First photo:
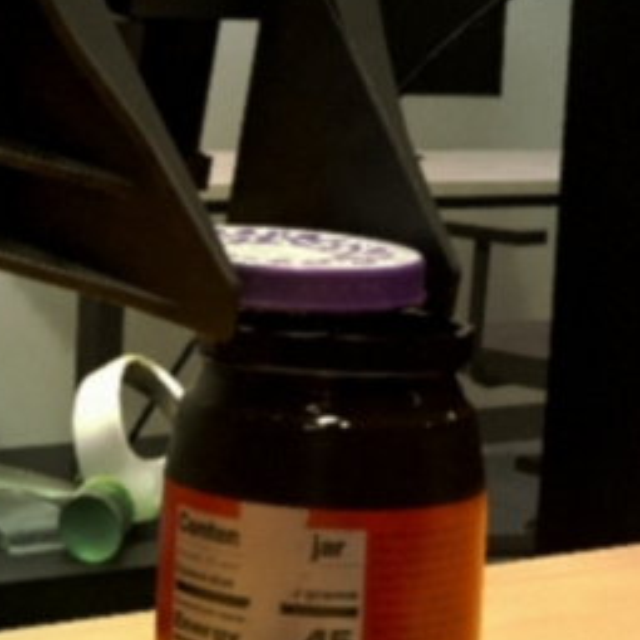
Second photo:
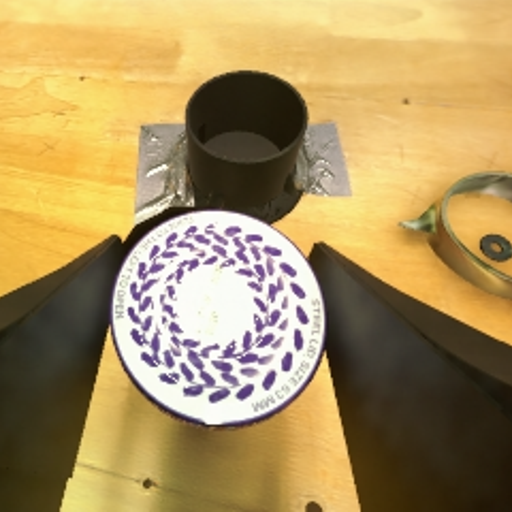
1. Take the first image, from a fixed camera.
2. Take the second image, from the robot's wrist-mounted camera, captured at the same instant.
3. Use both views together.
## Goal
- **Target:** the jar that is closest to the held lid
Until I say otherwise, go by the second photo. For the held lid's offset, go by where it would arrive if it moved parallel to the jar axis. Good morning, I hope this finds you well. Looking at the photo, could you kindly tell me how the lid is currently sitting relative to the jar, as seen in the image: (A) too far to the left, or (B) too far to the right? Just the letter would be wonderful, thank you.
B
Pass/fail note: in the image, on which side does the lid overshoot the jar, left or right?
Right
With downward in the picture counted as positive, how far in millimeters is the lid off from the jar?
+12 mm
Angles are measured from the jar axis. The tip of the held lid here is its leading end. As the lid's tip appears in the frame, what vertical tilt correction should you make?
Tip tilted up
